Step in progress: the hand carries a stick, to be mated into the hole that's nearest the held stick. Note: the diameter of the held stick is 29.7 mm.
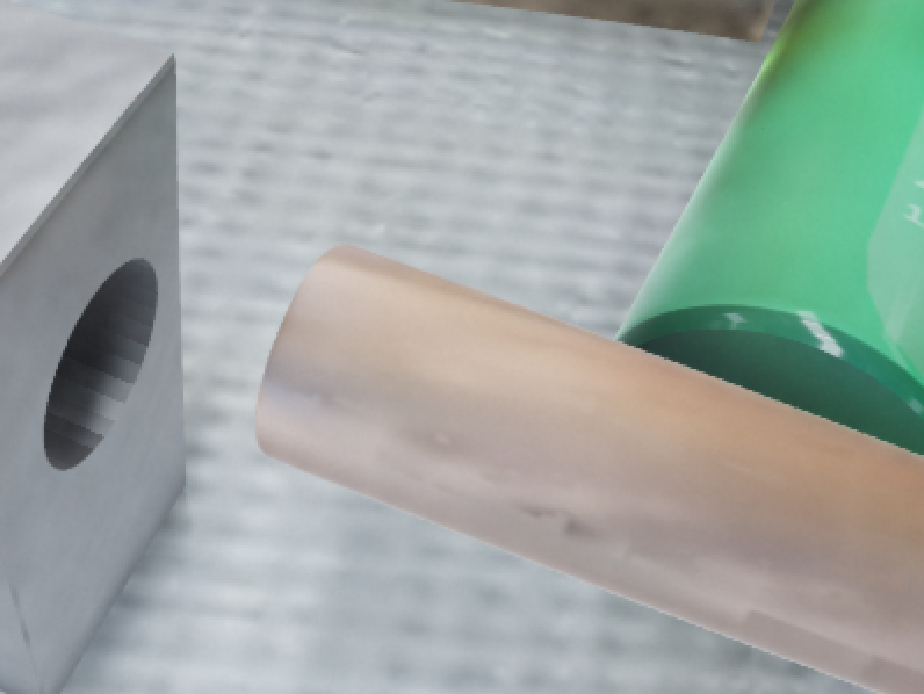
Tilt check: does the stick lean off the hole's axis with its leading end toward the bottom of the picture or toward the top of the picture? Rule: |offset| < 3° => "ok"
ok

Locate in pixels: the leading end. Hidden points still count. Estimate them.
(299, 346)

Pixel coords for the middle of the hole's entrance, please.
(103, 365)

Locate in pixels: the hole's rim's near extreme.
(62, 352)

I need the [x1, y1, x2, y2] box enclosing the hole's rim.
[43, 258, 157, 470]

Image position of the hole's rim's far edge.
(138, 375)

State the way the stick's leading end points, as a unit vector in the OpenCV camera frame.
[-0.91, -0.35, 0.22]

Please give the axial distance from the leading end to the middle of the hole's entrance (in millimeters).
24.1 mm

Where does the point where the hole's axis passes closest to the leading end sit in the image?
(265, 432)

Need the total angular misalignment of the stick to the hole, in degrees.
2°
